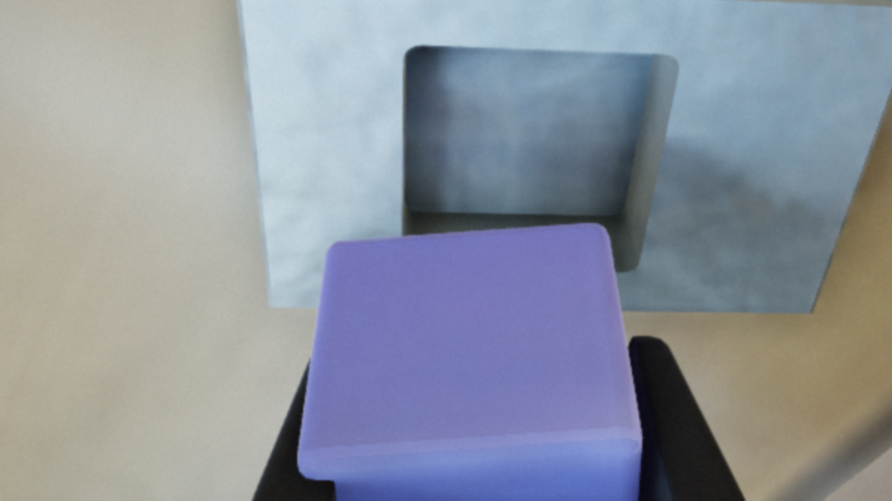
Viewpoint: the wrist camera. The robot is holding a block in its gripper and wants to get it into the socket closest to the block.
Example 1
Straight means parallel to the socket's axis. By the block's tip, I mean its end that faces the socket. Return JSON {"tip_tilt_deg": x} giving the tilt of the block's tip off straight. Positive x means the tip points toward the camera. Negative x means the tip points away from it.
{"tip_tilt_deg": 6}
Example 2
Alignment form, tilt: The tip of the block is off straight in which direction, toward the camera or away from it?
The tip is off straight by 6° toward the camera.
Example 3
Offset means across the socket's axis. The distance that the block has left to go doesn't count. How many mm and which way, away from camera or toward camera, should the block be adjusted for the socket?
9.8 mm toward the camera.
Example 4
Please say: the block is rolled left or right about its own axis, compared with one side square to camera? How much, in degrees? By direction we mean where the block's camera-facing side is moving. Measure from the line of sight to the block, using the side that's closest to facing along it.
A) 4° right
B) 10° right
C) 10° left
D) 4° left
D
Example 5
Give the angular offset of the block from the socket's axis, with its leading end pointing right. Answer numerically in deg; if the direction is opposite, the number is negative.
1
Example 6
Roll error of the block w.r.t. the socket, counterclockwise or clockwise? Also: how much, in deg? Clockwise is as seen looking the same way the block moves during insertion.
8° counterclockwise
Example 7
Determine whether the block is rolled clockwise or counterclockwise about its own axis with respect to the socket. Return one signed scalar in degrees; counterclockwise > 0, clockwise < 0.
8
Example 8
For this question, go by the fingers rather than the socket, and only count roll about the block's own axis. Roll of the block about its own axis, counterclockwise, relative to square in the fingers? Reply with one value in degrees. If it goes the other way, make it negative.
8
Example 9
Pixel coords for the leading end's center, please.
(477, 319)
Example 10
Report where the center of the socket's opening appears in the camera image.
(531, 169)
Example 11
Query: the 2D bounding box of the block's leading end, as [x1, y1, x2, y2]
[324, 214, 606, 405]
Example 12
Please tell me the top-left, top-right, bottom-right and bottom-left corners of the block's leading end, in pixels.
(324, 234), (606, 214), (603, 389), (371, 405)
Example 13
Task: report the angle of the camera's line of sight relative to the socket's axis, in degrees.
36
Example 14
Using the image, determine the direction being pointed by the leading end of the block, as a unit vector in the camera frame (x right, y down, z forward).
[-0.04, -0.68, 0.73]
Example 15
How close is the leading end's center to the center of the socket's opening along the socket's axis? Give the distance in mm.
13.7 mm
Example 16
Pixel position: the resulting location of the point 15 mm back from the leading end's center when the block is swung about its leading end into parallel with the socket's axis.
(482, 428)
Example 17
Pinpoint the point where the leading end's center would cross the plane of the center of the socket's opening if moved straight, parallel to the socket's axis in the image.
(474, 239)
